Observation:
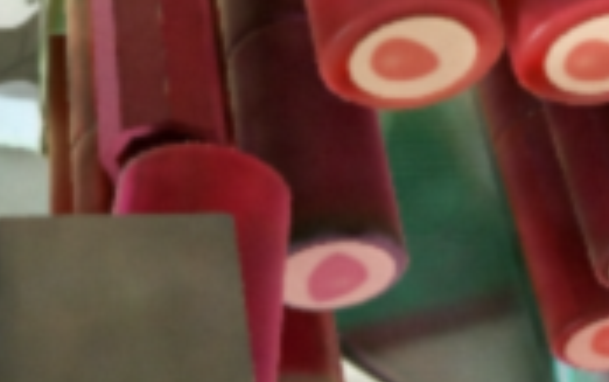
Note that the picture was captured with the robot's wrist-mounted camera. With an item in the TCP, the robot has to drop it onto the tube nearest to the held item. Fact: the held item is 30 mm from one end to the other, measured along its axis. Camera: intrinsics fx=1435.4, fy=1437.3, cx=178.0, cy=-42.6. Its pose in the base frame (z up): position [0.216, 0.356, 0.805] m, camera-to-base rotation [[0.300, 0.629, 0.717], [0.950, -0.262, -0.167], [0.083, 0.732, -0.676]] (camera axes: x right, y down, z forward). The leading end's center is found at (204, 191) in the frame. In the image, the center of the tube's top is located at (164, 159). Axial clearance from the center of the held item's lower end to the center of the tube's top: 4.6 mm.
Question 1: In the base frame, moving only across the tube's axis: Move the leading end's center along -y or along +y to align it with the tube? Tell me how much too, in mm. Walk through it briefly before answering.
Move right ≈ -3.6 mm, along [0.24, 0.97, 0.00]
Move farther from the camera ≈ 0.5 mm, along [0.97, -0.24, 0.00]
y: -3.6 × 0.97 + 0.5 × -0.24 = -3.6 mm
So: -y, 3.6 mm
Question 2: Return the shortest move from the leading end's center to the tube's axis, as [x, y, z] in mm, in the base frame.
[-0.4, -3.6, 0.0]
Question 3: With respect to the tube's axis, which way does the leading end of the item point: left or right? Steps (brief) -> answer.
Leading end at (204, 191)
10 mm back along its center line: (193, 281)
If it were straight, that would be at (214, 282)
The difference has a component of 21.6 px left
At about 10.73 px/mm, that's 21.6 / 10.73 = 2.0 mm
Its rear end leans asin(2.0 / 10) = 12° that way, so its leading end points right
So: right
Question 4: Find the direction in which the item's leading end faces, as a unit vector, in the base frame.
[0.07, 0.19, -0.98]
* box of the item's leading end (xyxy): [119, 139, 290, 239]
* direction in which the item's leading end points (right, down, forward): [0.12, -0.73, 0.68]
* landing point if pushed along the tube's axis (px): (200, 152)
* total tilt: 12°
